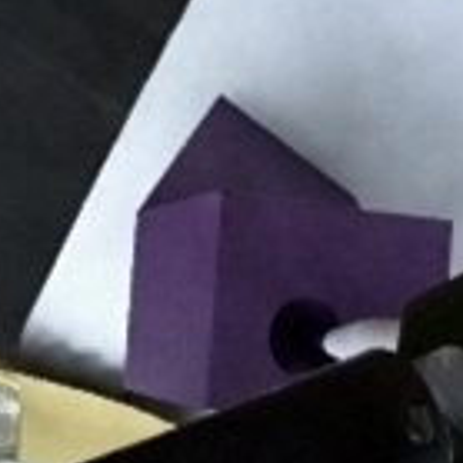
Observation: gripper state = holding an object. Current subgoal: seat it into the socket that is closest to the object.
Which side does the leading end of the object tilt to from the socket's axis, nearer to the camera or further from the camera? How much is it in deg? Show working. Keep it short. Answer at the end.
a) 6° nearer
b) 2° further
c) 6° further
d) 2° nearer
If it were straight, the object would be seen about 25° from end-on
It's seen about 31° from end-on
Its tail end leans 31 - 25 = 6° further from the camera, so its leading end points nearer to the camera
Answer: a
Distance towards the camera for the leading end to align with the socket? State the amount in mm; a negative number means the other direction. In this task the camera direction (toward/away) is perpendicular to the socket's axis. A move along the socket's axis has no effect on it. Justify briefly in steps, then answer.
Leading end at (313, 340), socket at (306, 338)
Gap along the axis ≈ 3.0 mm
Pushed straight in, it lands at (305, 339)
Its miss has a component of 0.4 px nearer to the camera
Scale that way ≈ 5.15 px/mm
Offset = 0.4 / 5.15 = 0.1 mm
Answer: -0.1
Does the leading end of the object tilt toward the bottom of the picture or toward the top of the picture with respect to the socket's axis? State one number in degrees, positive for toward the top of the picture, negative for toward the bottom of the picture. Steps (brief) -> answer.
Leading end at (313, 340)
20 mm back along its center line: (377, 346)
If it were straight, that would be at (365, 343)
The difference has a component of 2.0 px toward the bottom of the picture
At about 6.25 px/mm, that's 2.0 / 6.25 = 0.3 mm
Its tail end leans asin(0.3 / 20) = 1° that way, so its leading end points toward the top of the picture
Answer: 1
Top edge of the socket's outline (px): (309, 297)
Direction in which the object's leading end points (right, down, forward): [-0.59, 0.07, 0.80]
